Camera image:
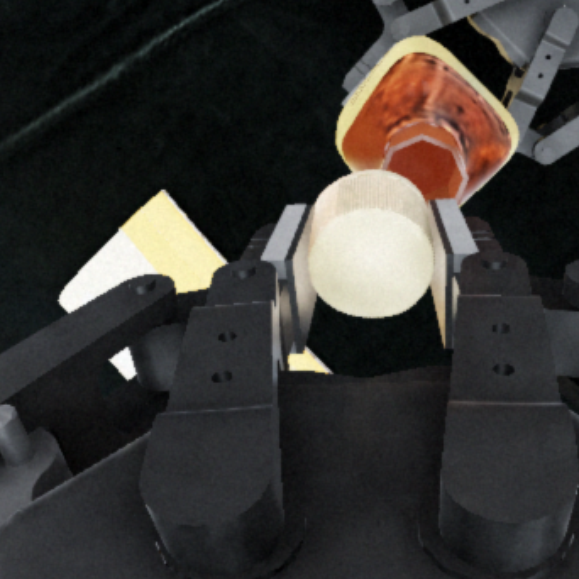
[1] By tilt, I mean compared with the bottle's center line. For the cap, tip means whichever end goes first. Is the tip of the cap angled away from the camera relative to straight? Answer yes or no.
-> no
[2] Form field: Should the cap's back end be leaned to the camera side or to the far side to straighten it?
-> The back end should be leaned 4° to the camera side.
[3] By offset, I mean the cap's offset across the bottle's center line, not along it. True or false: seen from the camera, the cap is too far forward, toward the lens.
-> False
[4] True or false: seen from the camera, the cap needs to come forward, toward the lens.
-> True
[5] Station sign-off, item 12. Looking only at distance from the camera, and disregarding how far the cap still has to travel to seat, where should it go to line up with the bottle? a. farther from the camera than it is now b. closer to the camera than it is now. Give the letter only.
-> b
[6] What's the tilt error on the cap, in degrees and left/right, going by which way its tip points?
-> 6° left
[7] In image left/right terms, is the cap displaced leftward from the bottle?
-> Yes
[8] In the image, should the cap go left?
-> No
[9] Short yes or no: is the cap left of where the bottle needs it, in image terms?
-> Yes
